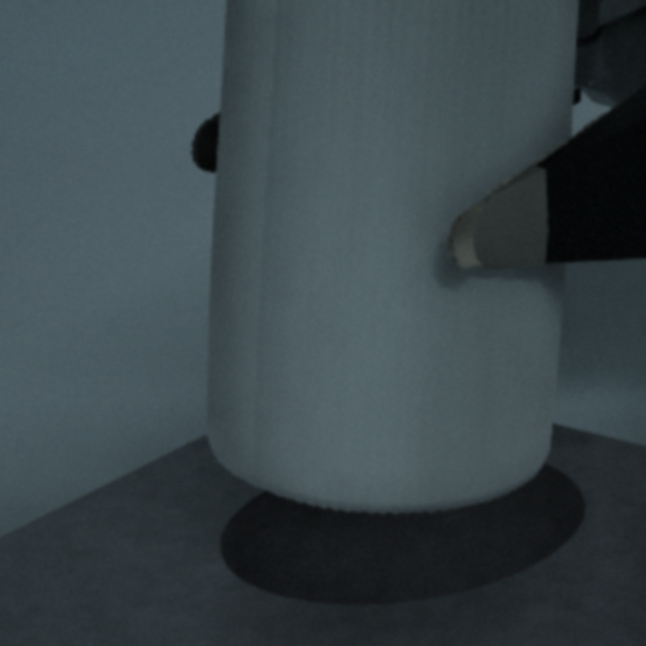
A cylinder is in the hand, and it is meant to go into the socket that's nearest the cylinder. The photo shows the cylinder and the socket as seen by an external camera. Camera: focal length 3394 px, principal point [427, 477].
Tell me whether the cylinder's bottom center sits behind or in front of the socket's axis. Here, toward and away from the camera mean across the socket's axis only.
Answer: behind

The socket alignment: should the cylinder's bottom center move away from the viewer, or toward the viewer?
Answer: toward

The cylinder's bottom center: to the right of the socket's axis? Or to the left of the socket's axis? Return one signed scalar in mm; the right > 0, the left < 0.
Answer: -2

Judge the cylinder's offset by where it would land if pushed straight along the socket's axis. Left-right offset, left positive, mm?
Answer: 2 mm

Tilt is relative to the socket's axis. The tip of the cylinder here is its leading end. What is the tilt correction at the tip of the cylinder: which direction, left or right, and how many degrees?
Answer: Right, 9°
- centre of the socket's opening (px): [402, 522]
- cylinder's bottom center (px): [378, 453]
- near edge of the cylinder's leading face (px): [386, 523]
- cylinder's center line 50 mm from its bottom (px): [403, 16]
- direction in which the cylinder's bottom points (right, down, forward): [-0.06, 0.92, 0.40]
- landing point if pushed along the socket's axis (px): [386, 519]
